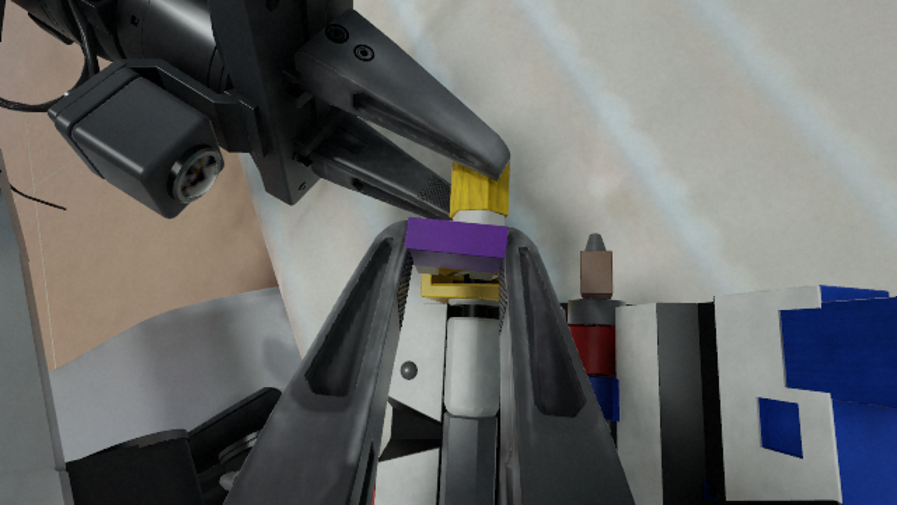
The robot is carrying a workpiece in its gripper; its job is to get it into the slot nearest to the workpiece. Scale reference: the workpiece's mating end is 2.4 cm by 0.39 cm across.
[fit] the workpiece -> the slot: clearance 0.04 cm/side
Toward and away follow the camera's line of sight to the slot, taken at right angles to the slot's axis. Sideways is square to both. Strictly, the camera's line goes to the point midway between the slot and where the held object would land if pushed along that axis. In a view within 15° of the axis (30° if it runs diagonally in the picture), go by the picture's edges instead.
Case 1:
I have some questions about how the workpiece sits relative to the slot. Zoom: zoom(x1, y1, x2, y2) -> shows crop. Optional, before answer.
zoom(300, 160, 520, 380)
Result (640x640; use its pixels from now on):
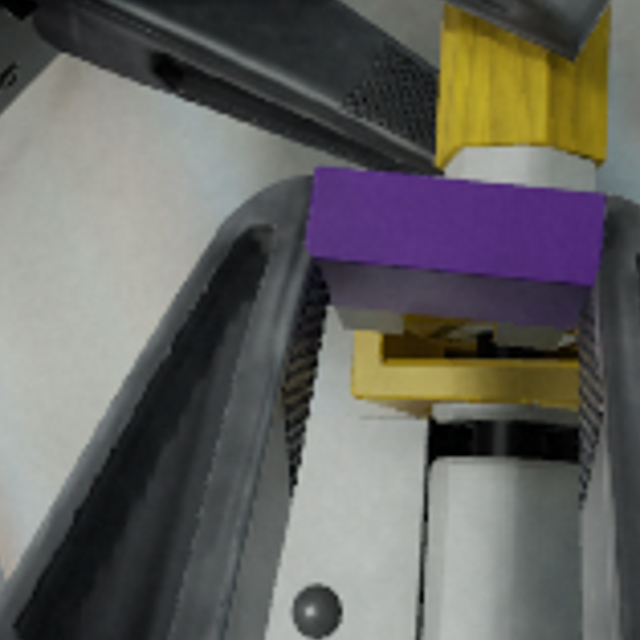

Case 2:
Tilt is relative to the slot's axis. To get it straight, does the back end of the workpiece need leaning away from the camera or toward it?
Away from the camera

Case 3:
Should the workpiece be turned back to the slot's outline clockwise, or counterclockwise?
counterclockwise

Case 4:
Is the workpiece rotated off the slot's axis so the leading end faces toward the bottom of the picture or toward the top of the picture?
down

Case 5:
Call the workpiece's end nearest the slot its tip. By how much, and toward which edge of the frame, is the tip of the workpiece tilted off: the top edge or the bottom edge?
10° toward the bottom edge

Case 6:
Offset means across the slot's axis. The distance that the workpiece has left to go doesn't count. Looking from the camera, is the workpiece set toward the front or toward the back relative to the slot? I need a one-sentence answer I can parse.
It is set toward the back.

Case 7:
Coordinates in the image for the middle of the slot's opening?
(481, 338)

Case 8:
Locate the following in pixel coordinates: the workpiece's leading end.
(450, 328)

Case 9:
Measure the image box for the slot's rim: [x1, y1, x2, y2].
[380, 310, 588, 367]

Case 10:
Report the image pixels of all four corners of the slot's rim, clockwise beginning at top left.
(383, 310), (588, 311), (586, 367), (380, 363)

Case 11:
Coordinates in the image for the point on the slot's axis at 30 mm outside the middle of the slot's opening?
(396, 291)

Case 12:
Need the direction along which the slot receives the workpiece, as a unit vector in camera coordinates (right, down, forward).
[0.30, 0.20, 0.93]

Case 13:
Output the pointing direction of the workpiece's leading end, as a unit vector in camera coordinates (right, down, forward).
[0.00, 0.24, 0.97]

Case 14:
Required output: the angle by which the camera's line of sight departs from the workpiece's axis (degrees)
11

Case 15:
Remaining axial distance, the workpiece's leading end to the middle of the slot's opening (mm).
6 mm

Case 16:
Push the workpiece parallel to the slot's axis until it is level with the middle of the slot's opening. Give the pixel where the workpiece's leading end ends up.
(465, 336)

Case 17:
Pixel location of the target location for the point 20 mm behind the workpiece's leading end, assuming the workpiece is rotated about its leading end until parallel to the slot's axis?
(390, 296)

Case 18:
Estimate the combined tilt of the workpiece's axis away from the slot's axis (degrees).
18
